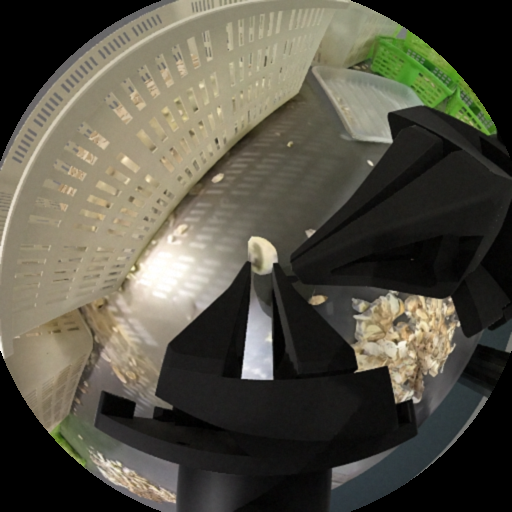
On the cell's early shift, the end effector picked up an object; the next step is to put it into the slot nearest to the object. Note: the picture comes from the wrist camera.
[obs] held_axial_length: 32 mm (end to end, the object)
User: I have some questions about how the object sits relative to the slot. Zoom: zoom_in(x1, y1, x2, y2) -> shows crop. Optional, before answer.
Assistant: zoom_in(220, 220, 320, 320)
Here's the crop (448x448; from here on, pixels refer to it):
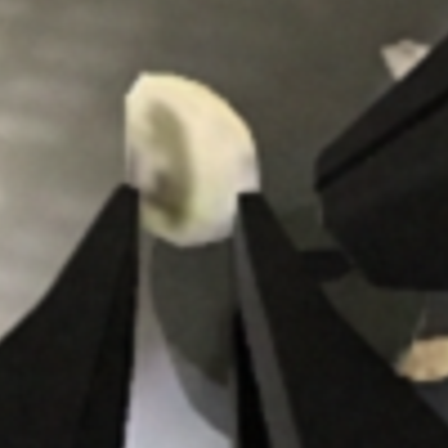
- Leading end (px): [201, 241]
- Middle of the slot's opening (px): [290, 267]
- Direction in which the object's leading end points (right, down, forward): [0.14, 0.70, 0.70]
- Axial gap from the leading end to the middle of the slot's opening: 23 mm
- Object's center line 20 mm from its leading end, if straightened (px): [187, 167]

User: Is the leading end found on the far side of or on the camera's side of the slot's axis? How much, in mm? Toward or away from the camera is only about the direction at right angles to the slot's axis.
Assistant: 6 mm to the camera's side

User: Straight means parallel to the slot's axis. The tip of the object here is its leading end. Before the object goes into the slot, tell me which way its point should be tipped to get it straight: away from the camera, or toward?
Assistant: Away

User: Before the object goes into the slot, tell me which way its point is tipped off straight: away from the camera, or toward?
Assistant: Toward

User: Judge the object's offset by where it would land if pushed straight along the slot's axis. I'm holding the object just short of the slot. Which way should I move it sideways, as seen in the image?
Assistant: Right.

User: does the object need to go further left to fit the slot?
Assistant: no
